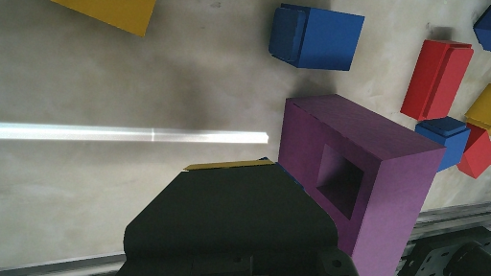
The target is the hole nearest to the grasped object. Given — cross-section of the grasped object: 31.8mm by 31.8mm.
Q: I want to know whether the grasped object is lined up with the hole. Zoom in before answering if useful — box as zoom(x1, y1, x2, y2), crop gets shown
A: zoom(230, 70, 400, 240)
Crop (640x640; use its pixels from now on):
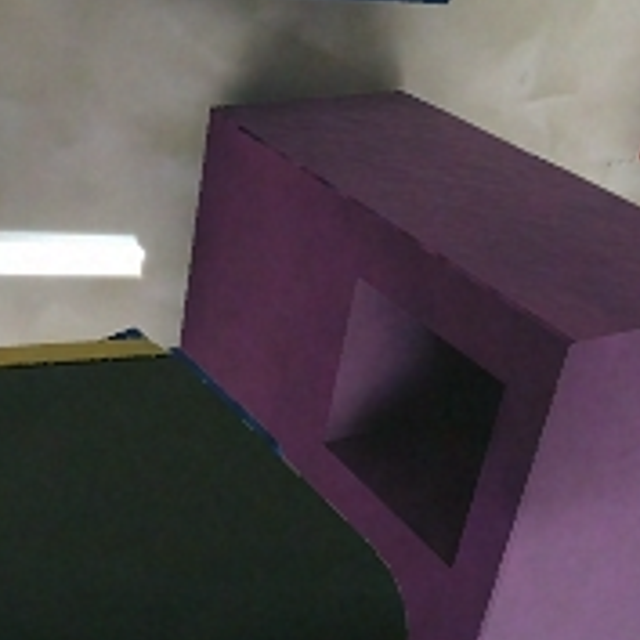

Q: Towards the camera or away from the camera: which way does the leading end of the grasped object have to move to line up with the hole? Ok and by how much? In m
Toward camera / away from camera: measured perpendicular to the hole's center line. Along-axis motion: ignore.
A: 0.0048 m towards

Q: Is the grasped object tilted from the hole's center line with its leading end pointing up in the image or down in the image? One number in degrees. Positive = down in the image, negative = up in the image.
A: -10

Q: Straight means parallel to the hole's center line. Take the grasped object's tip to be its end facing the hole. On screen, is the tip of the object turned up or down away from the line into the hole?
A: up

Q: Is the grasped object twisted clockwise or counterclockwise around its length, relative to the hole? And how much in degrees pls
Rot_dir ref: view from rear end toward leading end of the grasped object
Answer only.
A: 5° clockwise

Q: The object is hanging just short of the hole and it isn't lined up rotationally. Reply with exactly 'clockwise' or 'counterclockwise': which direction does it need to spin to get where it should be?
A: counterclockwise

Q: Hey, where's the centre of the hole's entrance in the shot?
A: [403, 418]

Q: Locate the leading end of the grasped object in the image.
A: [217, 458]

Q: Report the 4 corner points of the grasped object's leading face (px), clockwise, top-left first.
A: [170, 337], [288, 447], [266, 582], [160, 467]

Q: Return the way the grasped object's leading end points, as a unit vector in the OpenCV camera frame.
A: [0.86, -0.28, 0.42]

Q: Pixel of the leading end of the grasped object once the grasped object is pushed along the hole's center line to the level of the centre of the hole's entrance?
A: [384, 420]
